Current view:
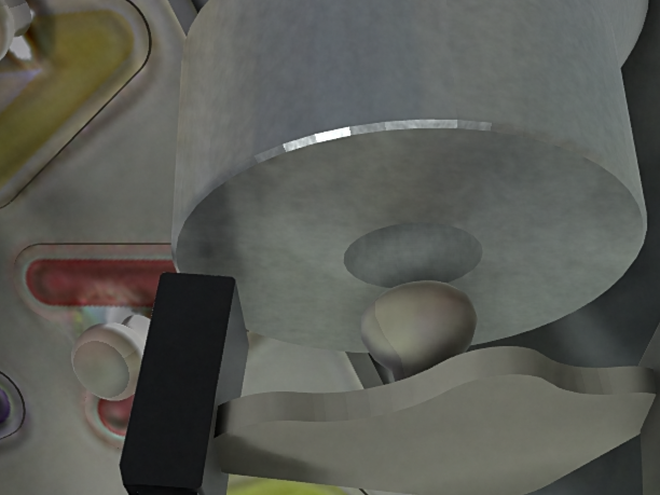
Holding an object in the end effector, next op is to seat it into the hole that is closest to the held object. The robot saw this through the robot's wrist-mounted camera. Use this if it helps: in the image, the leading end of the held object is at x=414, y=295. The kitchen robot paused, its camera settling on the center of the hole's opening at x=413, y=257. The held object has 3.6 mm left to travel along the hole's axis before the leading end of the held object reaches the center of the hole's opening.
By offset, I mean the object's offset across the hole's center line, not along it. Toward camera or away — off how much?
2.1 mm away from the camera.

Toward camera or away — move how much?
2.1 mm toward the camera.

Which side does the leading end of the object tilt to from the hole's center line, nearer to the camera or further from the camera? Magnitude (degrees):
1° further

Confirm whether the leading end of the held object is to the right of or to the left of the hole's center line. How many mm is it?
0.2 mm left
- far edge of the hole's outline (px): x=415, y=288
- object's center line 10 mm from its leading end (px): x=428, y=380
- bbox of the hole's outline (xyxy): [343, 222, 483, 288]
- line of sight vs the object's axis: 62°
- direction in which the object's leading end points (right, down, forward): [-0.18, -0.80, 0.57]
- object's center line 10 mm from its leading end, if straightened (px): x=419, y=382
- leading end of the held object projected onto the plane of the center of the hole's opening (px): x=412, y=266
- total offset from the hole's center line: 2.1 mm
